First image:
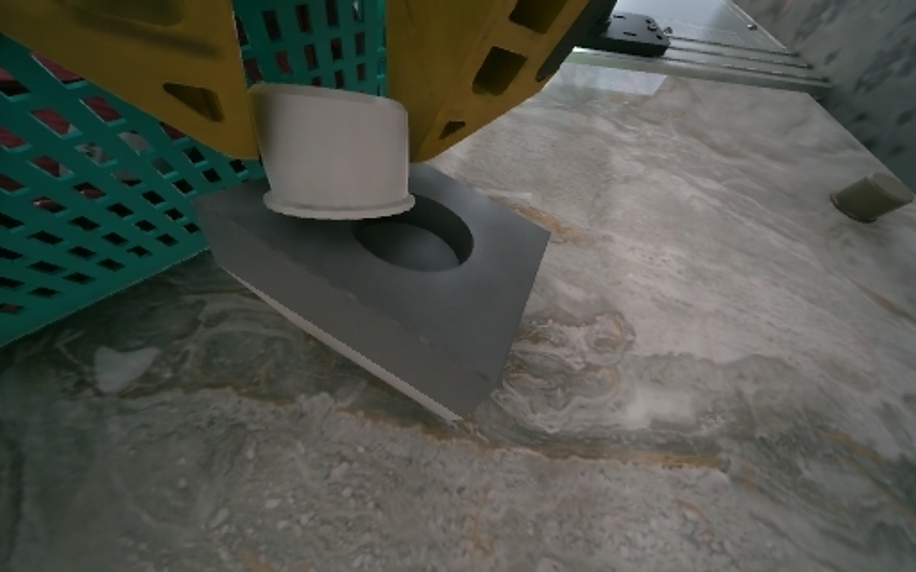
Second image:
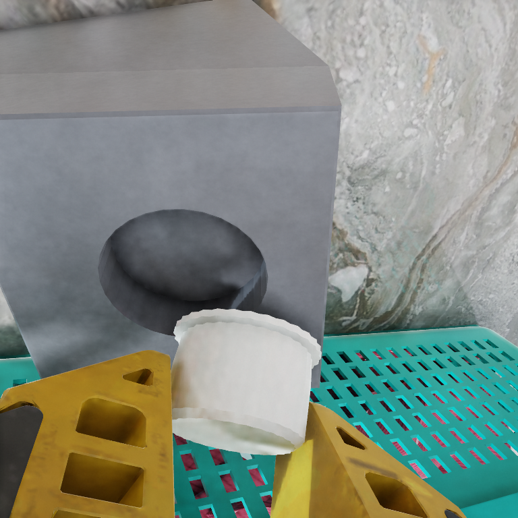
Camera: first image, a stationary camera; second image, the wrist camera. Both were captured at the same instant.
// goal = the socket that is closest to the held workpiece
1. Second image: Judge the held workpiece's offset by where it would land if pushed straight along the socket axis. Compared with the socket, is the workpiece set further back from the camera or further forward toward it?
Further back
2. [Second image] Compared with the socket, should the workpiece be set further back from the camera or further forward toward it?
Further forward
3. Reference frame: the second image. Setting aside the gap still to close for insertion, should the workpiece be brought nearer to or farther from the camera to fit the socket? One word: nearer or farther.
nearer
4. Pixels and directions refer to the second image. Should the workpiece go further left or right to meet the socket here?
left
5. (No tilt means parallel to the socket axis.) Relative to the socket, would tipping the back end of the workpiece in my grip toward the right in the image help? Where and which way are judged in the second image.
Yes
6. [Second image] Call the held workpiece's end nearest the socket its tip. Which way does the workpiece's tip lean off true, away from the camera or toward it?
Toward
